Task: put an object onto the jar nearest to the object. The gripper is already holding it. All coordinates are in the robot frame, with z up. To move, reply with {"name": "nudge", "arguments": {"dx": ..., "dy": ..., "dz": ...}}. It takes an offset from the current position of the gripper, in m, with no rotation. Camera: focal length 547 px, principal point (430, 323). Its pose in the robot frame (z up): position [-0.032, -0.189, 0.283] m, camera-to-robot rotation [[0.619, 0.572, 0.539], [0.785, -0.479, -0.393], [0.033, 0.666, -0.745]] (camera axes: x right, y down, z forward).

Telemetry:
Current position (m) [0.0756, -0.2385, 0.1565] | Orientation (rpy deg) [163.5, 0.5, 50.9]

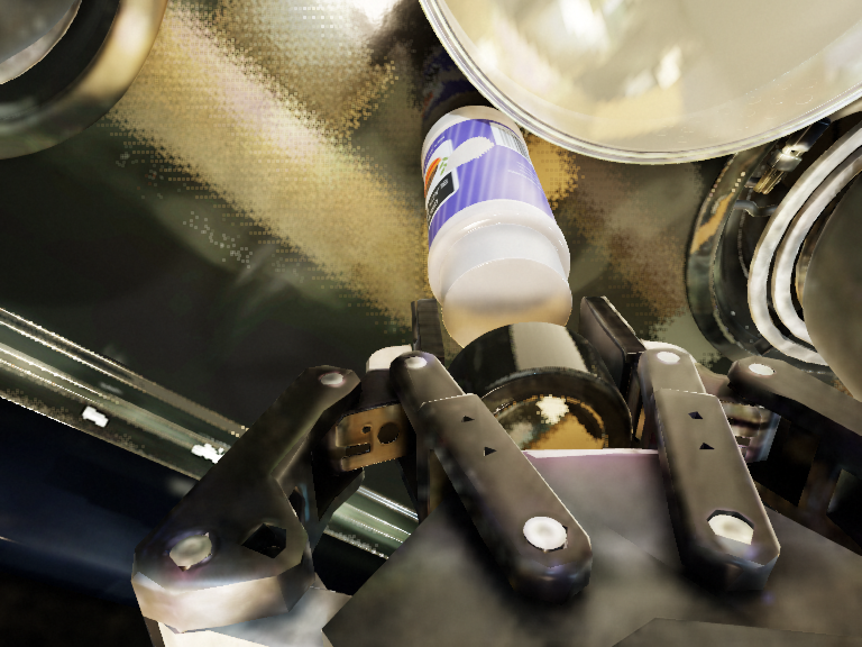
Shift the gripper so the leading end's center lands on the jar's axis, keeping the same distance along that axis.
{"name": "nudge", "arguments": {"dx": -0.0060, "dy": 0.0027, "dz": 0.0000}}

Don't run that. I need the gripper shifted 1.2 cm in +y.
{"name": "nudge", "arguments": {"dx": 0.0000, "dy": 0.0120, "dz": 0.0000}}
